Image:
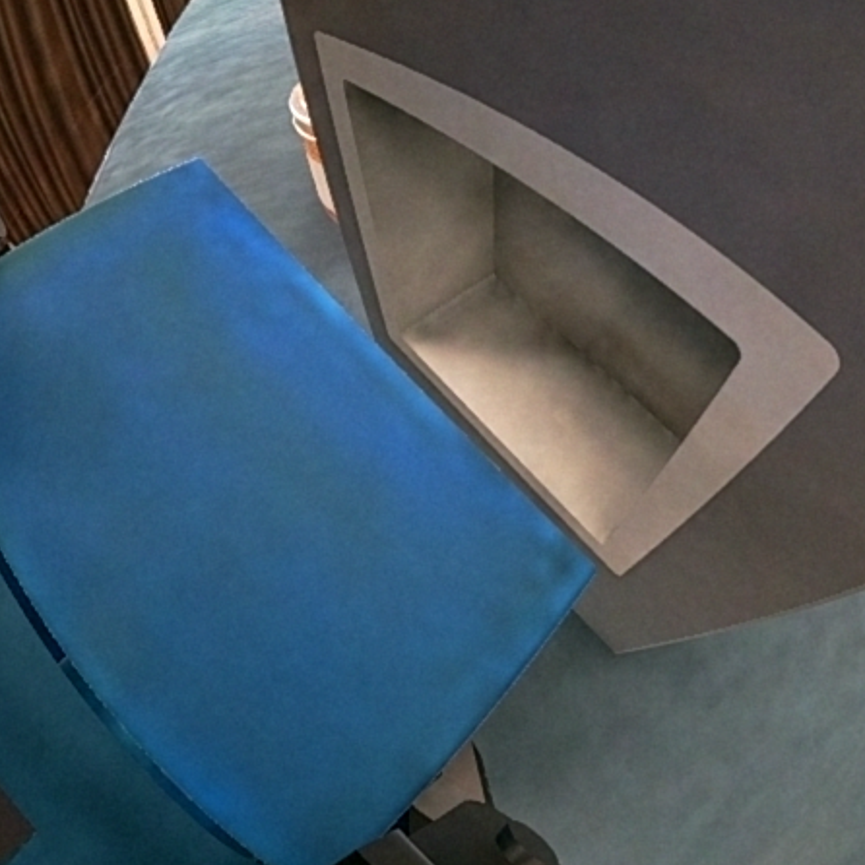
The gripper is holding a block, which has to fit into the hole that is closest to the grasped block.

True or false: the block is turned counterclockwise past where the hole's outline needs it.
False

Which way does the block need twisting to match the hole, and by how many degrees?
Counterclockwise, 16°

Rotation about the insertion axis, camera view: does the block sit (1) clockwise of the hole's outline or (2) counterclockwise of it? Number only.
1

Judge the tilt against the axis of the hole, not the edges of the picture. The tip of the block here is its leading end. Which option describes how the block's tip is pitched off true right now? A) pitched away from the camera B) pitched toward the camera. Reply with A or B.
A
